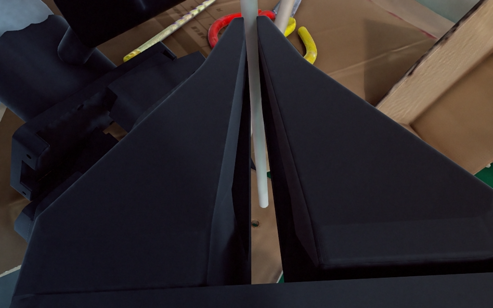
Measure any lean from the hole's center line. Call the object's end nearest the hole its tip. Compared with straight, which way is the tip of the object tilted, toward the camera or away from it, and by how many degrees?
Away from the camera, 10°
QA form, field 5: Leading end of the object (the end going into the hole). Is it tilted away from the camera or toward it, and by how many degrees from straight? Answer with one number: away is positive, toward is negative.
10°
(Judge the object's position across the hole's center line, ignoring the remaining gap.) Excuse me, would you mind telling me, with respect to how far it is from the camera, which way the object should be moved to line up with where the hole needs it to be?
Farther from the camera
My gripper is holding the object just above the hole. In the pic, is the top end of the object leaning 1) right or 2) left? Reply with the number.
2
